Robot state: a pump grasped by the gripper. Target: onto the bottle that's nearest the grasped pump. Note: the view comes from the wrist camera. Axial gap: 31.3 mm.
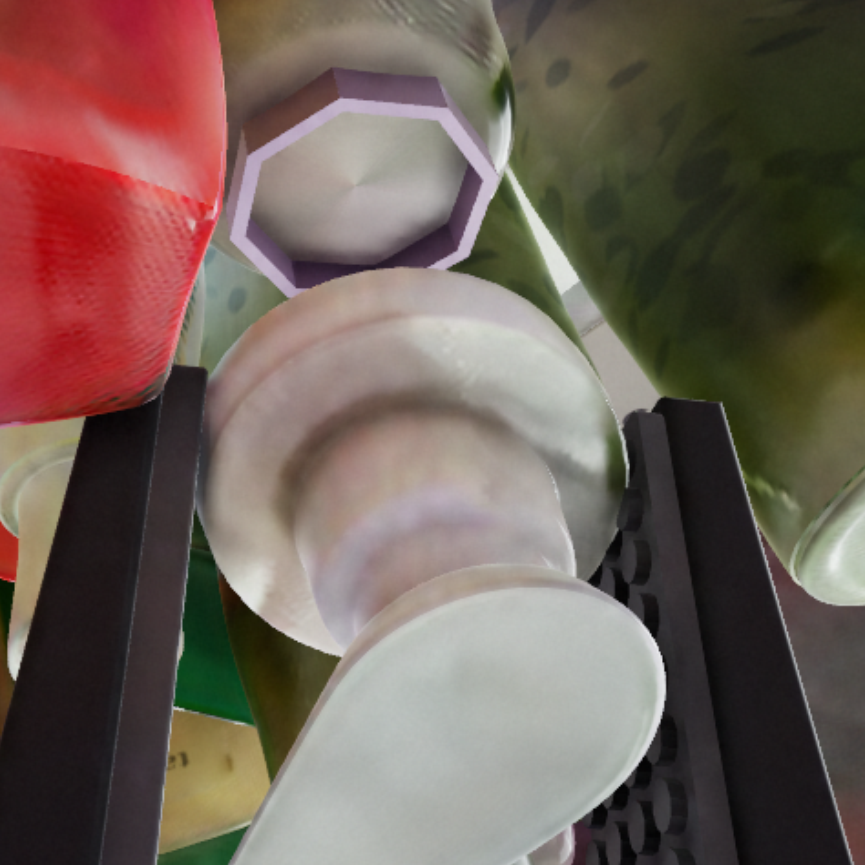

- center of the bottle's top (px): (364, 209)
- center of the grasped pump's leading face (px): (394, 442)
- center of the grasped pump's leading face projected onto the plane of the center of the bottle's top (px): (333, 188)
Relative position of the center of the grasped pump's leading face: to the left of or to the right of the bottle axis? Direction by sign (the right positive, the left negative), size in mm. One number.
-2
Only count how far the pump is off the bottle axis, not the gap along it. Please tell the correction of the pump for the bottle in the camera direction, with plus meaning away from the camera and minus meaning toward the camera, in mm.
+3 mm
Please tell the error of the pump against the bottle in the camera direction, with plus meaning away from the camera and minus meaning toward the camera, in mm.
-3 mm
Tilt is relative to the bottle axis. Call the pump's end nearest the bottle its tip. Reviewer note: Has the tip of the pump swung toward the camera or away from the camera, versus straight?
The tip has swung 14° away from the camera.
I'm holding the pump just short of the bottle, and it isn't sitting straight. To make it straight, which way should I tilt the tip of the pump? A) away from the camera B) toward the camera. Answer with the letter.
B
